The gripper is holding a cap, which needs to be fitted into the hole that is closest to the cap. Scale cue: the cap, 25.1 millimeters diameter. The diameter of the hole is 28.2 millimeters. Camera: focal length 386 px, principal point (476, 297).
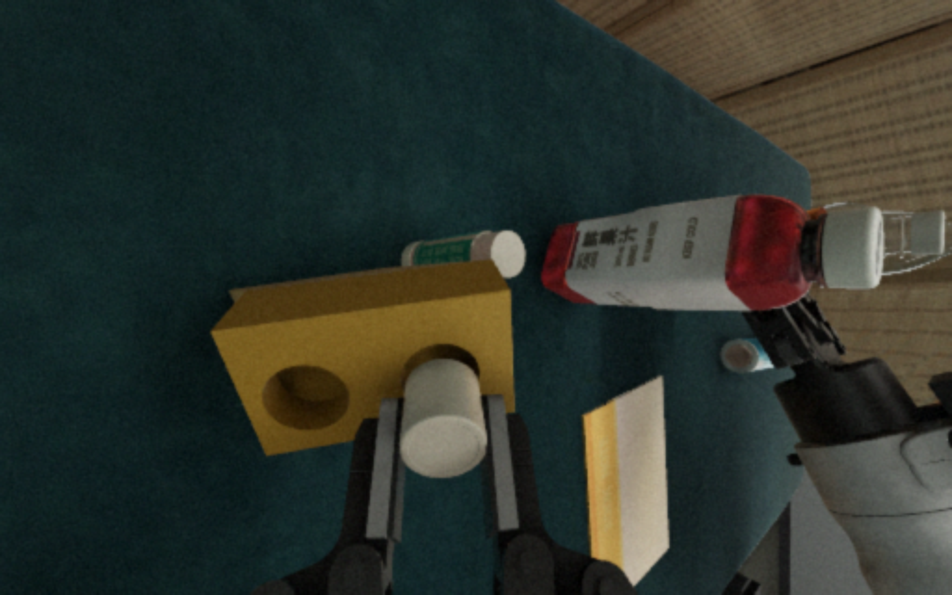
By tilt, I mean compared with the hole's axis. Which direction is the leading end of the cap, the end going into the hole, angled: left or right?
right
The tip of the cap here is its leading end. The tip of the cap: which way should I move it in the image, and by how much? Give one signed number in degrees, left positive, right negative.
4°
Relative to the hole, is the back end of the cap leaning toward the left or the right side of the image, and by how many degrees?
Toward the left side, 4 degrees
